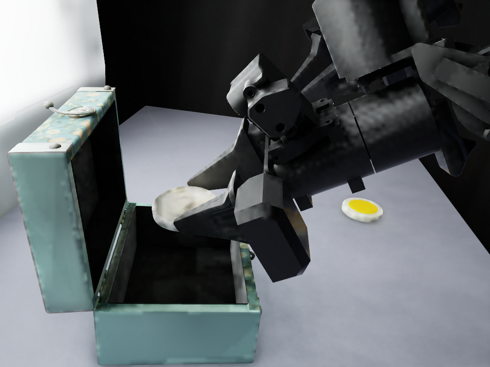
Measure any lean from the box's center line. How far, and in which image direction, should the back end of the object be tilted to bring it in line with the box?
6° to the right

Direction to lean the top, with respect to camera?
Away from the camera.

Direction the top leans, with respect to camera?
Toward the camera.
